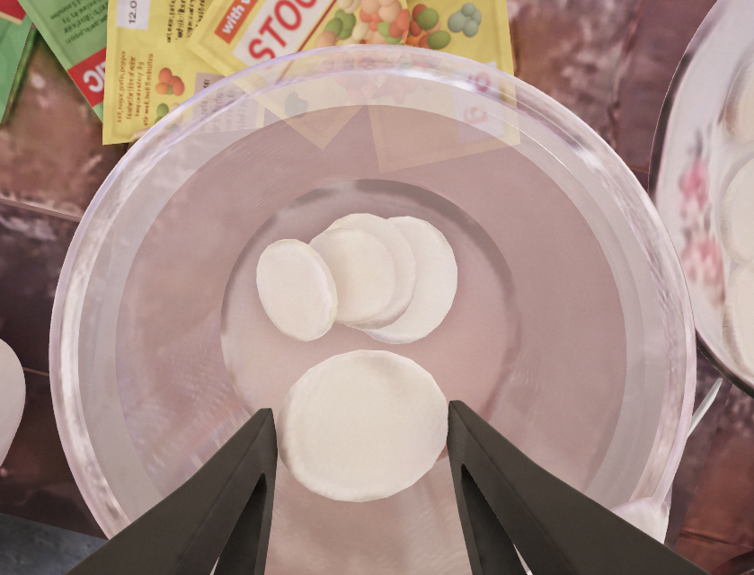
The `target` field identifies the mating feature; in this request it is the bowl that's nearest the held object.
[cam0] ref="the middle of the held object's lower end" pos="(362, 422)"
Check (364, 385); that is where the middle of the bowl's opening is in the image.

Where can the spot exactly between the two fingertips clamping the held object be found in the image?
(361, 423)

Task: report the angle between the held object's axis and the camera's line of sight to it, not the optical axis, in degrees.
19

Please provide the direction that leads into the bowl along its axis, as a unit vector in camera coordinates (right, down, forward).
[0.04, -0.11, 0.99]

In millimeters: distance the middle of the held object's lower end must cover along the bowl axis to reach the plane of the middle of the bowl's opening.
6.0 mm

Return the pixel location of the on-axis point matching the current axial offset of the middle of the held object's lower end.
(363, 392)

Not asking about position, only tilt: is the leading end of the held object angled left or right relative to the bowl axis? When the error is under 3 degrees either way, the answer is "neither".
neither

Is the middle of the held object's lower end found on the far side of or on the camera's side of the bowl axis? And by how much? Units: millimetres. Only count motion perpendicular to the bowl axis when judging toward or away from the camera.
8.1 mm to the far side

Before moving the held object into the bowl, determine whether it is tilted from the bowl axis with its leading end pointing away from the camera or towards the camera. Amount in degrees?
5 degrees away

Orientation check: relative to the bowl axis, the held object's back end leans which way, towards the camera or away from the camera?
Towards
